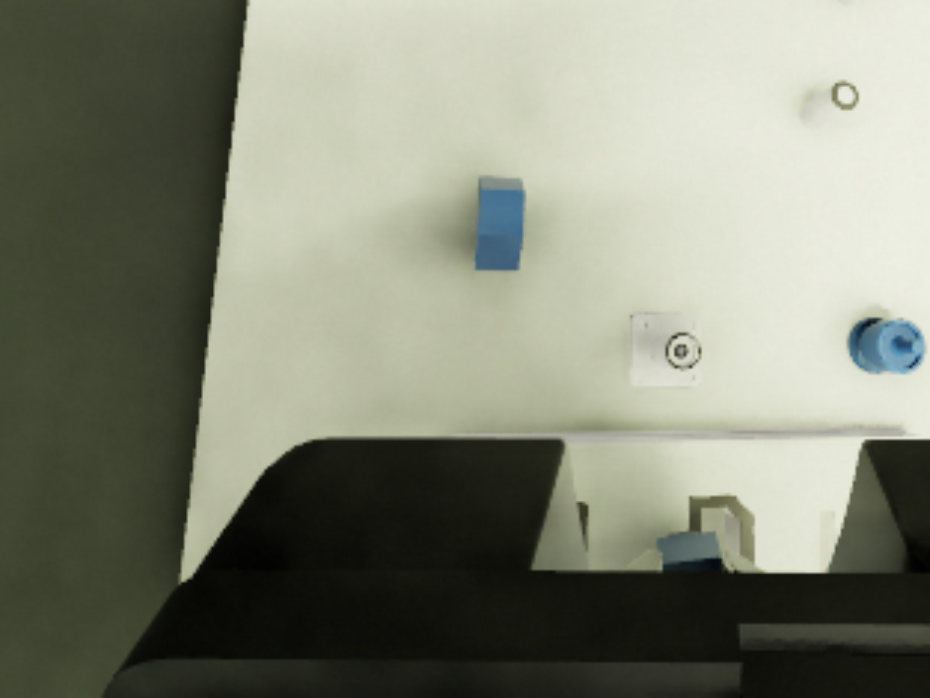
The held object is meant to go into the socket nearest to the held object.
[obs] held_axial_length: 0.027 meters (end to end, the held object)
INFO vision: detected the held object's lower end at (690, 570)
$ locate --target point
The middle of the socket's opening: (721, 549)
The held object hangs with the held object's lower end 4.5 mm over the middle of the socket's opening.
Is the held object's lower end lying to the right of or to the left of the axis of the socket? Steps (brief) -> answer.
Leading end at (690, 570), socket at (721, 549)
Gap along the axis ≈ 4.5 mm
Pushed straight in, it lands at (684, 564)
Its miss has a component of 37.3 px to the left
Scale that way ≈ 4.2 px/mm
Offset = 37.3 / 4.2 = 8.9 mm
Answer: Left
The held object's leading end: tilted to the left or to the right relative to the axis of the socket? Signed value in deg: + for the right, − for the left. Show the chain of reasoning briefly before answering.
Leading end at (690, 570)
10 mm back along its center line: (691, 587)
If it were straight, that would be at (704, 584)
The difference has a component of 12.1 px to the left
At about 4.63 px/mm, that's 12.1 / 4.63 = 2.6 mm
Its back end leans asin(2.6 / 10) = 15° that way, so its leading end points to the right
Answer: 15
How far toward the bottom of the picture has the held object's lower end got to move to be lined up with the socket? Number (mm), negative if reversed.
-2.6
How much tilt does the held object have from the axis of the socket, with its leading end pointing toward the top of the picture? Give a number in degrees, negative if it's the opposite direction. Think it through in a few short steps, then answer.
Leading end at (690, 570)
10 mm back along its center line: (691, 587)
If it were straight, that would be at (704, 584)
The difference has a component of 2.2 px toward the bottom of the picture
At about 5.18 px/mm, that's 2.2 / 5.18 = 0.4 mm
Its back end leans asin(0.4 / 10) = 2° that way, so its leading end points toward the top of the picture
Answer: 2
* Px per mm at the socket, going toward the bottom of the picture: 4.6
